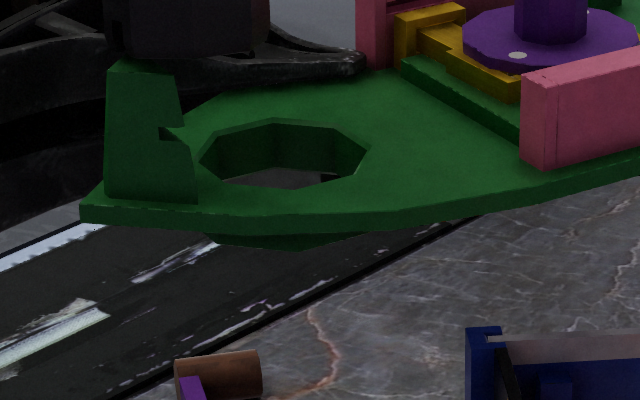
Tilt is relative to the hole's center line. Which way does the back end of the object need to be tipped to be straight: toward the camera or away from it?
The back end needs to be tipped toward the camera.
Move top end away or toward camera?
toward
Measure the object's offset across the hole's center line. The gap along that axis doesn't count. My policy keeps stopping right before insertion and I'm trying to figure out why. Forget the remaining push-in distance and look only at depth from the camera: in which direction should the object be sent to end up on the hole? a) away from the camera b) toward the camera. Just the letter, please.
a
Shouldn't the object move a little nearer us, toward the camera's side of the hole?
No
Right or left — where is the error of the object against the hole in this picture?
Left
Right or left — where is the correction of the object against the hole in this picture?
Right
